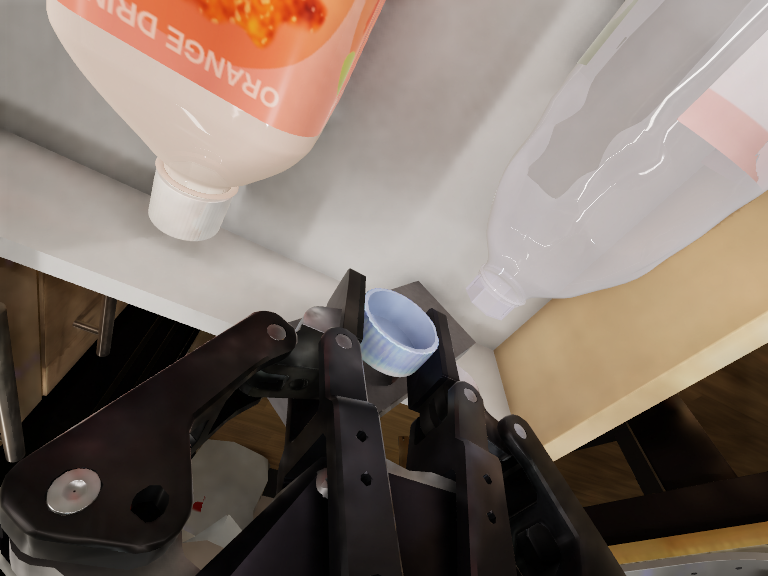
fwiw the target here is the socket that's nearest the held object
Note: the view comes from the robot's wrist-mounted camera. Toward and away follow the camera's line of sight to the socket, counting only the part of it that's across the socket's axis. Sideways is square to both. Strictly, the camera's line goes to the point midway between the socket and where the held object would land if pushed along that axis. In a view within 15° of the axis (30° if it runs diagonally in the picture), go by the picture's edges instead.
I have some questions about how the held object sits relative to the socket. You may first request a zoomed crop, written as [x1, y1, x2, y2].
[190, 290, 460, 560]
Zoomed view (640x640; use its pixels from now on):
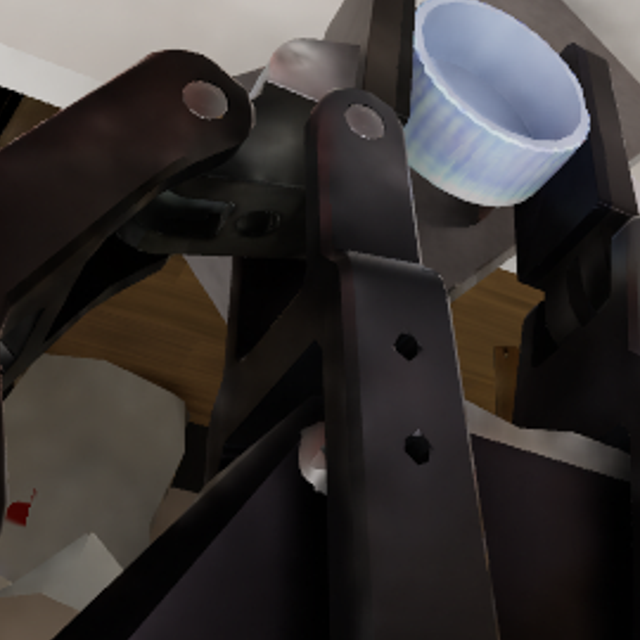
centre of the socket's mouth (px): [426, 151]
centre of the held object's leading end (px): [456, 127]
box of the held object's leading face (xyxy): [366, 54, 539, 210]
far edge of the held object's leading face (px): [488, 86]
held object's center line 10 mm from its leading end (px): [488, 85]
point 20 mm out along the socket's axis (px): [477, 88]
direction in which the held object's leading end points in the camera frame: [-0.51, 0.72, 0.47]
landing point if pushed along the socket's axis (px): [384, 215]
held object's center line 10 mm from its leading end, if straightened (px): [487, 88]
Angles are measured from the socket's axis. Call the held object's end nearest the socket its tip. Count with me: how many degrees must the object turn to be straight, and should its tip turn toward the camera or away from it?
6 degrees, away from the camera.
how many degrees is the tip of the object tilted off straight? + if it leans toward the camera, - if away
+6°
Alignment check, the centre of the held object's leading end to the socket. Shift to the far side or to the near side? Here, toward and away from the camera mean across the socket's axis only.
far side
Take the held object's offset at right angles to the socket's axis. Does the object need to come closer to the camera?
No.
